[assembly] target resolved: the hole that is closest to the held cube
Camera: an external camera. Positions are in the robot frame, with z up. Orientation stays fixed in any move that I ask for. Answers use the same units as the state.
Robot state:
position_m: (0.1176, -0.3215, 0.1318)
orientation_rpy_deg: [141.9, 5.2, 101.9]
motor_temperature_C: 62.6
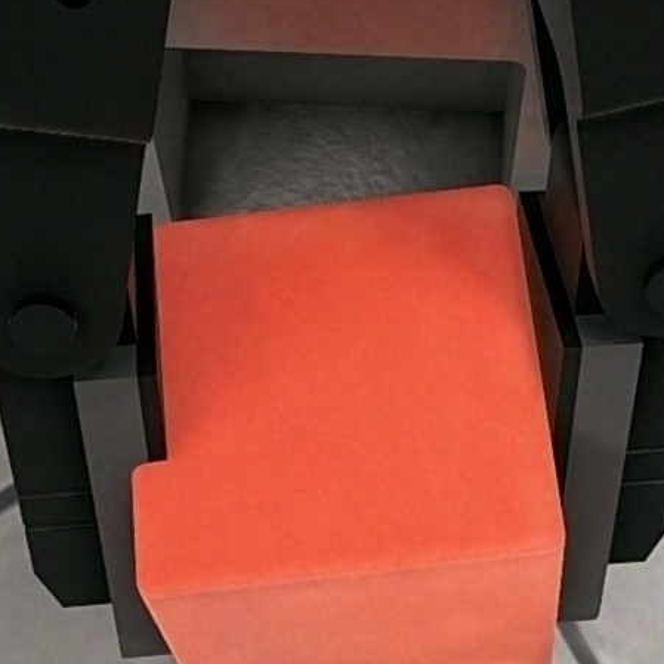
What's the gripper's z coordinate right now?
0.1318
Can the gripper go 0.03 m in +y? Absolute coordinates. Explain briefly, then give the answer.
Now at (0.1176, -0.3215, 0.1318)
Move by (0.0000, 0.0300, 0.0000)
x: 0.1176 + 0.0000 = 0.1176
y: -0.3215 + 0.0300 = -0.2915
z: 0.1318 + 0.0000 = 0.1318
=> (0.1176, -0.2915, 0.1318)
